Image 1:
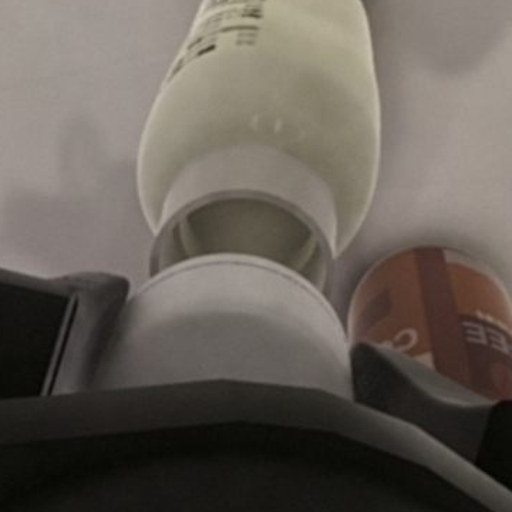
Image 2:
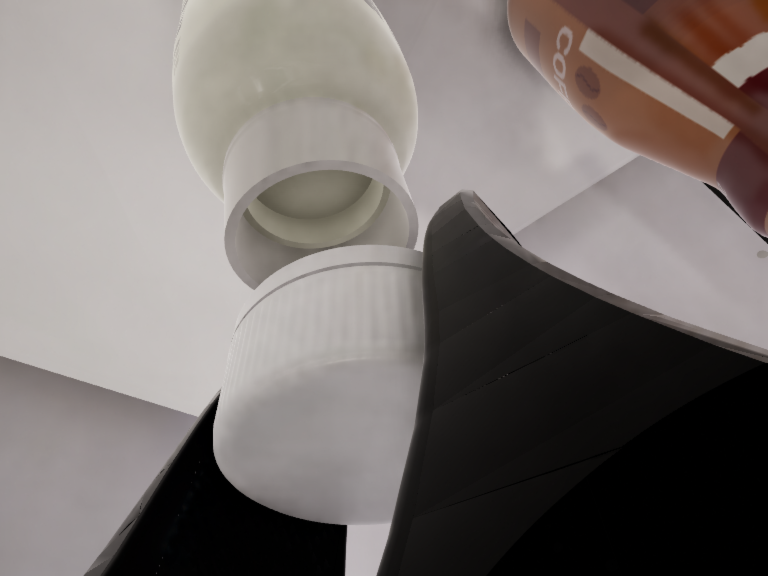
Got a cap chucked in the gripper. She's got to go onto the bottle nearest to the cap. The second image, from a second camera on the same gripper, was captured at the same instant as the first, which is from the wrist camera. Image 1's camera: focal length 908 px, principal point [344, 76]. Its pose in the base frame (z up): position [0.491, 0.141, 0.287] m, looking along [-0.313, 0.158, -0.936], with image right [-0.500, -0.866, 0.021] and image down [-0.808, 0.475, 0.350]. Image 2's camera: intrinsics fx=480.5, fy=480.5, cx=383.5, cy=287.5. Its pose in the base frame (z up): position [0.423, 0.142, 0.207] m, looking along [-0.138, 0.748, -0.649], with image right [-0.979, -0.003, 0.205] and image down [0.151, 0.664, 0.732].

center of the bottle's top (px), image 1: [242, 271]
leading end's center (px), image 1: [227, 370]
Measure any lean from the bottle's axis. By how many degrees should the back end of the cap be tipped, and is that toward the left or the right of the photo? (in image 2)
8°, toward the right.
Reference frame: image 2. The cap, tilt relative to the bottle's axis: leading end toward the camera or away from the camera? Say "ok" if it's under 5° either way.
away
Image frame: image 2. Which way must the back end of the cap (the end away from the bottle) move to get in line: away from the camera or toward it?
Away from the camera
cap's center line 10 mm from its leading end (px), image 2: [370, 407]
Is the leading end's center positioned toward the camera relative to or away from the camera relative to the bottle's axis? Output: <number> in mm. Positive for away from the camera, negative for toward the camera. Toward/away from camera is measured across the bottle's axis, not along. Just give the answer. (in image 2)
3.0
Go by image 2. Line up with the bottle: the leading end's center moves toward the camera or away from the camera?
toward
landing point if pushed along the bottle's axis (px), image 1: [239, 292]
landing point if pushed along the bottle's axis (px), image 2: [345, 252]
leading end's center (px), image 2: [368, 351]
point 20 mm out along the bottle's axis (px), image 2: [342, 335]
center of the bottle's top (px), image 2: [325, 243]
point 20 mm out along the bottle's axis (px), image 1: [231, 340]
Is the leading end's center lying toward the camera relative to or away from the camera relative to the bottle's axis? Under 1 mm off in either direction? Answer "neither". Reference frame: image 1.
away
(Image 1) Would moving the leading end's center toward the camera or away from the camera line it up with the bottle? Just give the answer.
toward
